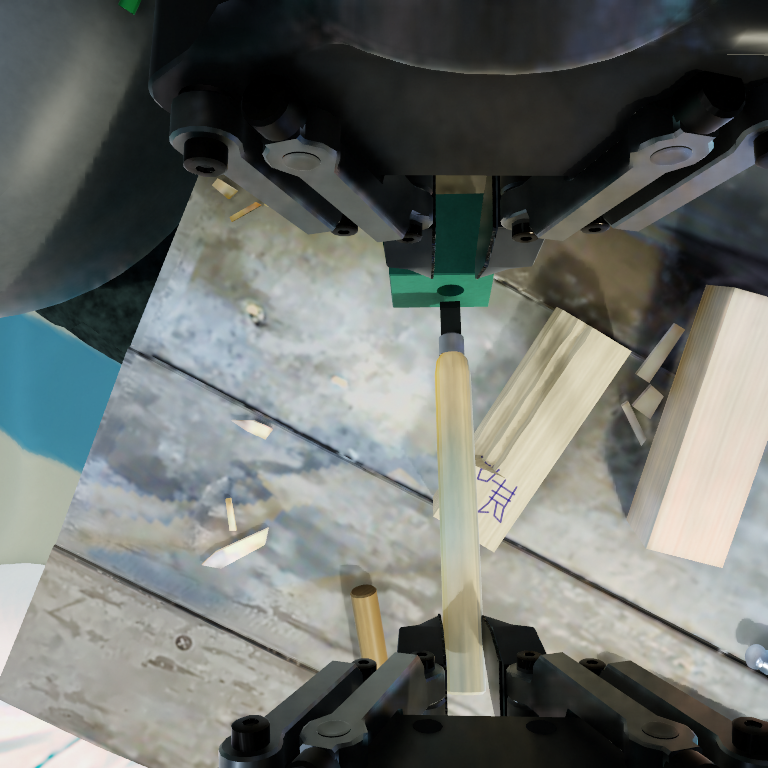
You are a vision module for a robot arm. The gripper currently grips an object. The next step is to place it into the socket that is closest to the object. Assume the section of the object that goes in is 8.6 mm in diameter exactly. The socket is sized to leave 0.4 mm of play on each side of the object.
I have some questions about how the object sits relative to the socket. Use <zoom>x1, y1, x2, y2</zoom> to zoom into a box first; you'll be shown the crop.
<zoom>370, 250, 500, 380</zoom>
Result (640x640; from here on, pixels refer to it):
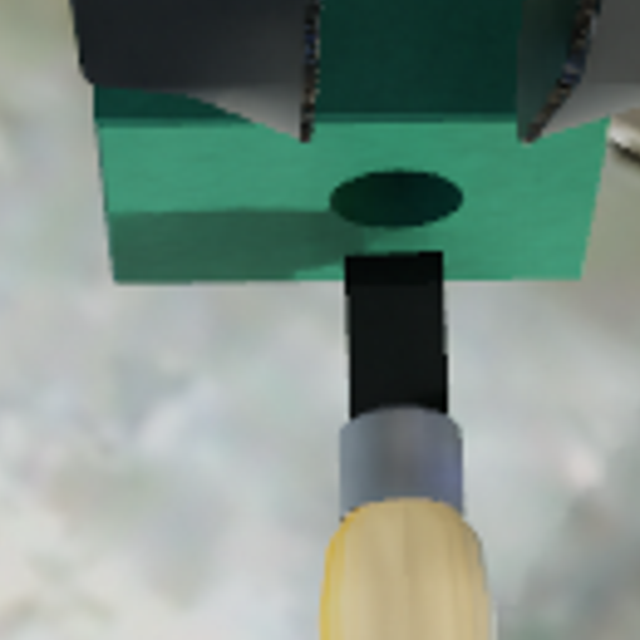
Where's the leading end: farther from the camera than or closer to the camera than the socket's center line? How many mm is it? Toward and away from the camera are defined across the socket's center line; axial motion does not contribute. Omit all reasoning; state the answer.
4.7 mm farther
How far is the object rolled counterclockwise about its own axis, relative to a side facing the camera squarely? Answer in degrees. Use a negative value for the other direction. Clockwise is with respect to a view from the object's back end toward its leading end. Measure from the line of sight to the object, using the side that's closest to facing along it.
-0.5
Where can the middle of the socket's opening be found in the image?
(396, 199)
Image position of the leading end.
(393, 250)
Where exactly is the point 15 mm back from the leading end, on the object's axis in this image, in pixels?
(401, 447)
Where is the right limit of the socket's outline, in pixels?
(463, 197)
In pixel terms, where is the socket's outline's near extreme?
(395, 169)
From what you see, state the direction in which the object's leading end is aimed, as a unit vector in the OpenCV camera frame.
[-0.01, -0.95, 0.31]
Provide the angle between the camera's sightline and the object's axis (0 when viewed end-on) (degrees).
65.6
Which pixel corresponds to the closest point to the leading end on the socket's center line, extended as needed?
(396, 221)
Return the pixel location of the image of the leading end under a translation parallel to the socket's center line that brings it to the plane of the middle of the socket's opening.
(393, 228)
